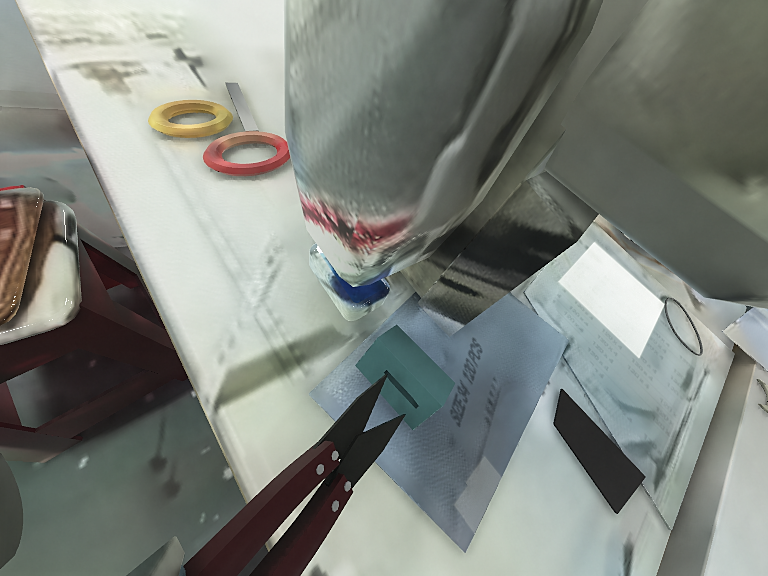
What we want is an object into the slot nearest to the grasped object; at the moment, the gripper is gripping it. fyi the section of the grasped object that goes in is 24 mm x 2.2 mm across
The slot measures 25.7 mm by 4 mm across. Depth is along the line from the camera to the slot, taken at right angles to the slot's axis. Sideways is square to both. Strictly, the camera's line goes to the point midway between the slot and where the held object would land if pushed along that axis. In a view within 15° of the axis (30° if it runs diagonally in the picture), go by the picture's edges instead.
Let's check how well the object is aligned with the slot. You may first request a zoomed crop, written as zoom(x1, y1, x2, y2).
zoom(230, 326, 480, 576)
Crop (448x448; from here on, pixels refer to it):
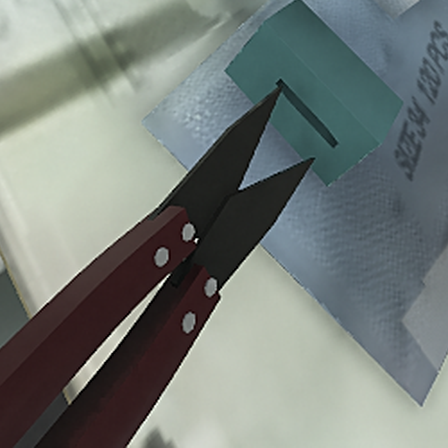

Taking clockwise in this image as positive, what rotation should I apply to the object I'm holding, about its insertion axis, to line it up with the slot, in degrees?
-27°

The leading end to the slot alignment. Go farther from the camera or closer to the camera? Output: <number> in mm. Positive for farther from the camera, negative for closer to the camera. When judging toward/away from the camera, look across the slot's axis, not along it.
+6.9

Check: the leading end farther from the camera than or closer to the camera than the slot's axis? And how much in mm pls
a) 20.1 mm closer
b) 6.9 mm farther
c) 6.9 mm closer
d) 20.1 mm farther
c

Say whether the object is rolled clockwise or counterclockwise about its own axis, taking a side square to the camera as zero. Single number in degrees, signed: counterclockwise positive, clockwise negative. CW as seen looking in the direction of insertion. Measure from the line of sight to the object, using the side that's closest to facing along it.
-31

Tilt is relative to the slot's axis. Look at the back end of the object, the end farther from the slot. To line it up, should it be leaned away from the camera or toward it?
Toward it

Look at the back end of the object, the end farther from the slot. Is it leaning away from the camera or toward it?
Away
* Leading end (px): [297, 121]
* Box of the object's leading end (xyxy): [278, 85, 315, 158]
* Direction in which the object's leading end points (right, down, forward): [0.54, -0.27, 0.80]

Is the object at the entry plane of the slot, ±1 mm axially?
No
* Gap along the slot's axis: 12.9 mm
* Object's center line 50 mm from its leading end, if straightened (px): [173, 265]
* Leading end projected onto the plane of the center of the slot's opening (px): [317, 98]
